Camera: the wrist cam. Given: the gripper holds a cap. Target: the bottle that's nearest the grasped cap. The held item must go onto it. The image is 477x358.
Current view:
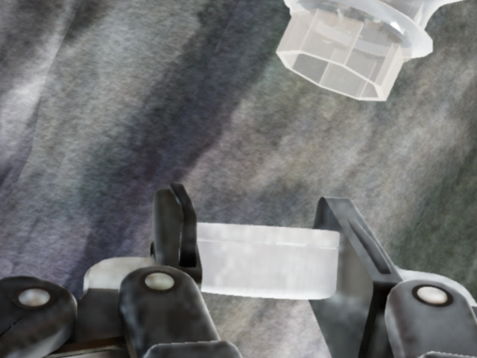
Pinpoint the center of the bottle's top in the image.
(331, 76)
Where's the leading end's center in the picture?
(261, 227)
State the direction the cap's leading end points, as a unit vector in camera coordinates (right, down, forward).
[0.06, -1.00, 0.02]
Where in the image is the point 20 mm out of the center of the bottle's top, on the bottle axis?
(288, 169)
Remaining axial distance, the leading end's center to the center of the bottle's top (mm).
32.9 mm
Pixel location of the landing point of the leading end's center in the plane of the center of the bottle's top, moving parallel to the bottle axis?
(333, 67)
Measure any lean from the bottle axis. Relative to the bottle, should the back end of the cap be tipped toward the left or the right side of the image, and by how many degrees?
Toward the left side, 21 degrees
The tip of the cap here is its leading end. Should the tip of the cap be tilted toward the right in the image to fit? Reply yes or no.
yes
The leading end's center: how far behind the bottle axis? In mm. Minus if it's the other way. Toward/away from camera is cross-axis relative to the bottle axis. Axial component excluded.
-7.5
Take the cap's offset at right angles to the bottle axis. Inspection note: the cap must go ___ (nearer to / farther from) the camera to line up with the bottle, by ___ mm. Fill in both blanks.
Farther from, 7.5 mm
